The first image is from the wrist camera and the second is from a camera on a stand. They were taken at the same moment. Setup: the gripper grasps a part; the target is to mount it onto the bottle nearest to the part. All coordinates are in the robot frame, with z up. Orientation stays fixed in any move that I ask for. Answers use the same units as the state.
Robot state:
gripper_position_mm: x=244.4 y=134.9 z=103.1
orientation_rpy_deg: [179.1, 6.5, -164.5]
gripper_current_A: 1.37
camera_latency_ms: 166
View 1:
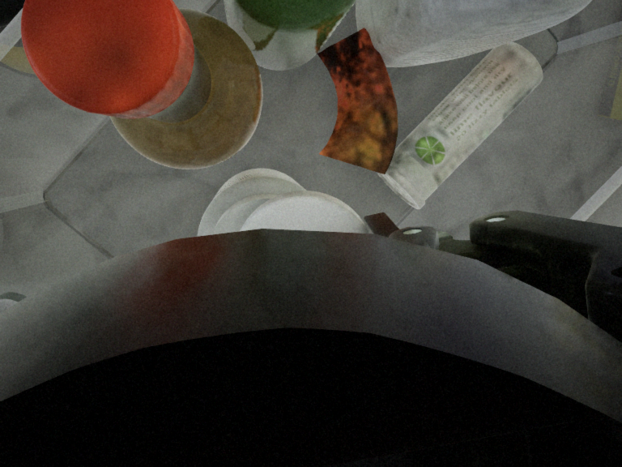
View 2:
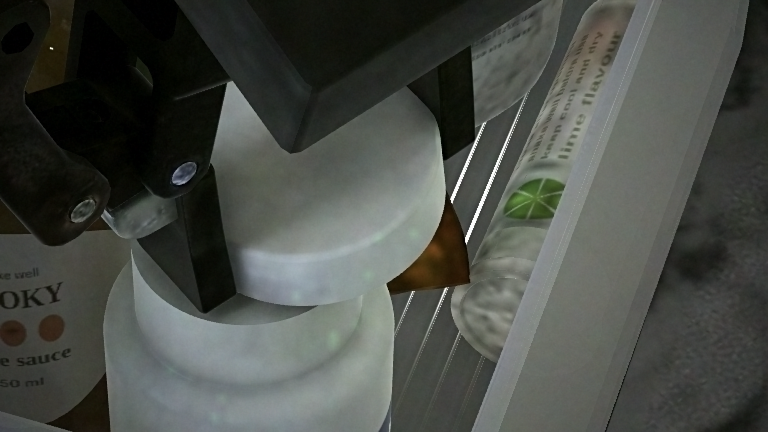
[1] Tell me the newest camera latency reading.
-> 166 ms
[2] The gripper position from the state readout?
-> x=244.4 y=134.9 z=103.1
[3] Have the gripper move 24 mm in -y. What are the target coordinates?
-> x=244.4 y=110.9 z=103.1
